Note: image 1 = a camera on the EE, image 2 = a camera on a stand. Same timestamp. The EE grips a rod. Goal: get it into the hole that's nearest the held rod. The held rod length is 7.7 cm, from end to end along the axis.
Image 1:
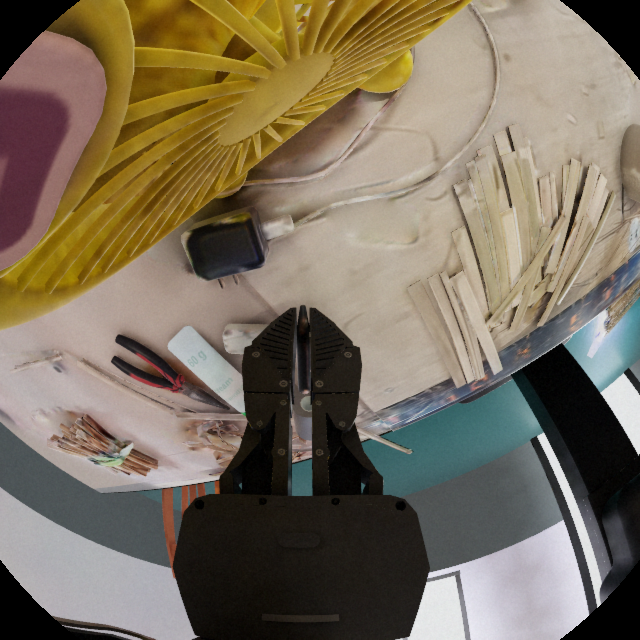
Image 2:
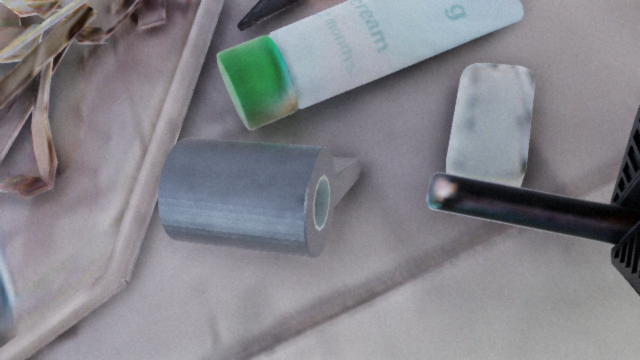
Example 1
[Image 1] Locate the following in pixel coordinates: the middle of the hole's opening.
[309, 403]
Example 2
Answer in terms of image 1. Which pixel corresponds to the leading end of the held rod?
[304, 390]
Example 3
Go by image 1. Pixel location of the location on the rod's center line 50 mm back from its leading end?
[303, 338]
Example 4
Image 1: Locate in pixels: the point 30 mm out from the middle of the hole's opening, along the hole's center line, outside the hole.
[308, 383]
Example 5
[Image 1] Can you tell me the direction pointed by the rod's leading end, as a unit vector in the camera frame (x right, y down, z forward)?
[-0.01, 0.91, 0.42]
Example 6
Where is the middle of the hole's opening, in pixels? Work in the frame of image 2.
[322, 202]
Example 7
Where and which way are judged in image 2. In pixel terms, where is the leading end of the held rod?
[429, 189]
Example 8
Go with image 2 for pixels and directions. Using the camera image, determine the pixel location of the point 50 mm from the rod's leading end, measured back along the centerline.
[626, 227]
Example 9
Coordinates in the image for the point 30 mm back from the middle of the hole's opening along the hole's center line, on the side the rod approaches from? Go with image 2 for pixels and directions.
[427, 213]
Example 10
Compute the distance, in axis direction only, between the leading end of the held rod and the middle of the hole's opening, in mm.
30.3 mm
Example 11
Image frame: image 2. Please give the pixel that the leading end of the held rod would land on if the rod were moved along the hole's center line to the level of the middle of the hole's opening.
[318, 179]
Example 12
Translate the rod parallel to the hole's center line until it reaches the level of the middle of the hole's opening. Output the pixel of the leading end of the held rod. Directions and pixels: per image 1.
[305, 411]
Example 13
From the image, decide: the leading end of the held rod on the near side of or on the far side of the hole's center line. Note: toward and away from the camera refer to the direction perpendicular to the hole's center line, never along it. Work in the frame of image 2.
near side
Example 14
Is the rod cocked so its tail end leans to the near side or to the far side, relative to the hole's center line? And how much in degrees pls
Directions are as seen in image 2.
far side, 9.6 degrees
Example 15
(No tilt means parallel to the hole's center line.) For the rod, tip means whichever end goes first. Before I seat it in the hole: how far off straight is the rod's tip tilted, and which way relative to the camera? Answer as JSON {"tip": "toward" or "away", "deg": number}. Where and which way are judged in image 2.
{"tip": "toward", "deg": 9.6}
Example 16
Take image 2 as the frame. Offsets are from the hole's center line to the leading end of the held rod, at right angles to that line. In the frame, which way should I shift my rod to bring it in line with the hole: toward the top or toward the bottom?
bottom
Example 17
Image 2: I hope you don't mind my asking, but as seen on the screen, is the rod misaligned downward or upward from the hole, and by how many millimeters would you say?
Upward, 6.4 mm
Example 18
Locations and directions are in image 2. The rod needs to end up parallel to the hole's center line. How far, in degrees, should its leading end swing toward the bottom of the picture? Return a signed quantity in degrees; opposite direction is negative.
5.7
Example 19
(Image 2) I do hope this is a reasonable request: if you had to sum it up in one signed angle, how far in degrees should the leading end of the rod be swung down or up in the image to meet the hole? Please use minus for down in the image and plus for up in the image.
-5.7°
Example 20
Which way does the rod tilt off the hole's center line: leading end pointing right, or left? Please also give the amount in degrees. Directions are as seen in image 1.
left, 1.8 degrees
